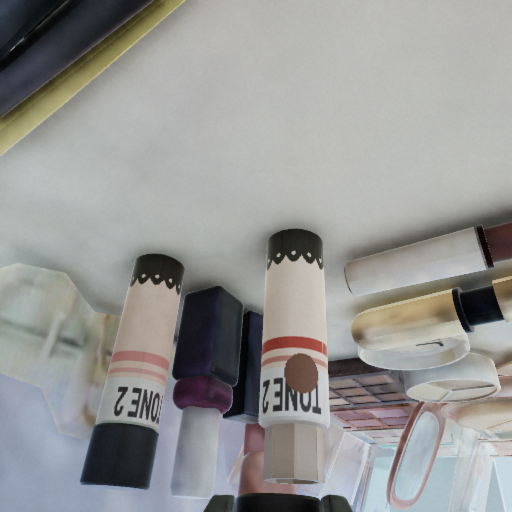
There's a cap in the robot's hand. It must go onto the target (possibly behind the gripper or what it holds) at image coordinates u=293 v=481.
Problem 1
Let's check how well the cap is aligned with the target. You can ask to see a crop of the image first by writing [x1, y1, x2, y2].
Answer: [190, 342, 360, 512]
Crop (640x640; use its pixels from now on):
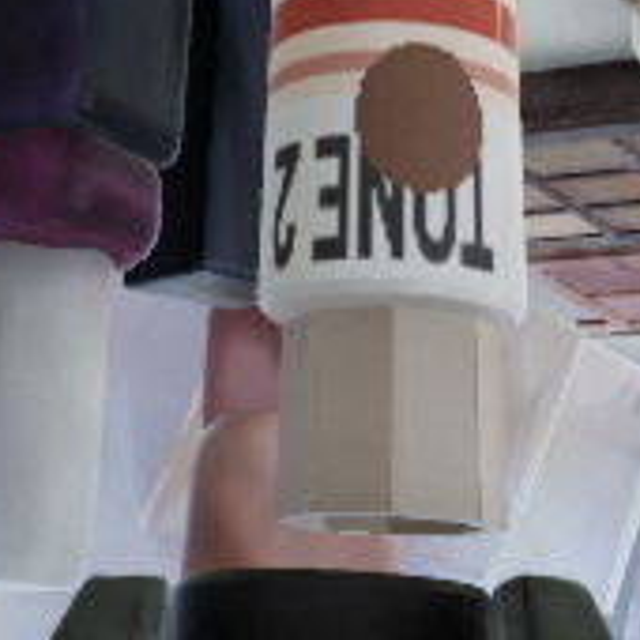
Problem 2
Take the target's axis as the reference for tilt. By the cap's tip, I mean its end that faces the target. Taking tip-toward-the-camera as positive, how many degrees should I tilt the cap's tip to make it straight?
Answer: 2 degrees
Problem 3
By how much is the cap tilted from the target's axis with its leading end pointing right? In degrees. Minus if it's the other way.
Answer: -1
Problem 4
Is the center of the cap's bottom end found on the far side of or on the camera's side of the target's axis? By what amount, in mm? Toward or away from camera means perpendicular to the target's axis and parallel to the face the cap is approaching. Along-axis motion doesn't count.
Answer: Can't tell exactly from this view: somewhere between 12 mm to the camera's side and 1 mm to the camera's side. I'd look again from closer, or from another side.
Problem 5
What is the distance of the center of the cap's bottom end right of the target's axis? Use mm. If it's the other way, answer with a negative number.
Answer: -4
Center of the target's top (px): [391, 526]
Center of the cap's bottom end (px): [334, 586]
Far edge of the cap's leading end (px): [336, 601]
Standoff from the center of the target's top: 4 mm
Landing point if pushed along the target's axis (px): [335, 511]
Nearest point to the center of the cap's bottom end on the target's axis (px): [390, 596]
